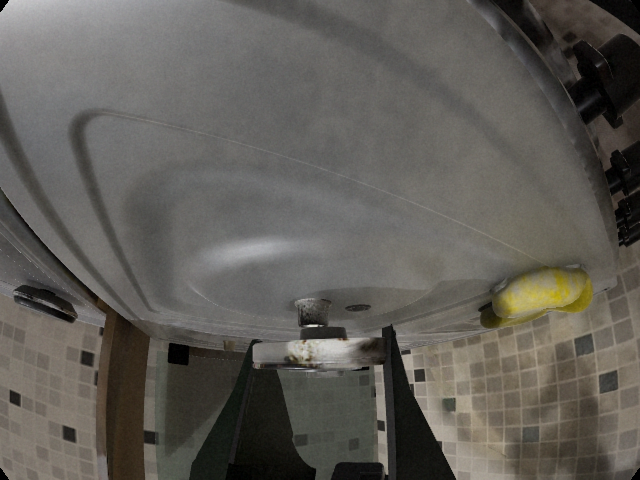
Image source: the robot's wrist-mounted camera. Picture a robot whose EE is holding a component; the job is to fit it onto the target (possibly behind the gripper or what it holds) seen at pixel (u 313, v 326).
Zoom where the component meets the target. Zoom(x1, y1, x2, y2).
zoom(270, 290, 370, 390)
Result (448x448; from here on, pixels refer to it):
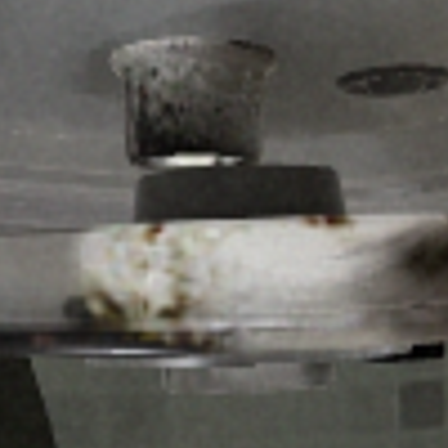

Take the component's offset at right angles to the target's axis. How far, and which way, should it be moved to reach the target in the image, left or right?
5 mm left

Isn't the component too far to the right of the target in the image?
Yes

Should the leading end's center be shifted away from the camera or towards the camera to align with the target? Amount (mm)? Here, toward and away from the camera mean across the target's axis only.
Can't tell exactly from this view: somewhere between 0 mm and 14 mm away. A closer look or another angle would help.

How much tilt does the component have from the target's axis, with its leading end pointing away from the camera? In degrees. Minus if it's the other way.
-0.7

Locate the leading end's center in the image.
x=237, y=178

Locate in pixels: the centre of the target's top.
x=195, y=163

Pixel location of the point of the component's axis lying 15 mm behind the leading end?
x=243, y=315

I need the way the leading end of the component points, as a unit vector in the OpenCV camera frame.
[-0.04, -0.89, 0.45]

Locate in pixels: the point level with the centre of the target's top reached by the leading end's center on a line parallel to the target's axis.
x=237, y=158

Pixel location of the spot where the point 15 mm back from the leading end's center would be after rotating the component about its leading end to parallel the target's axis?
x=240, y=315

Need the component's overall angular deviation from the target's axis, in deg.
1.3
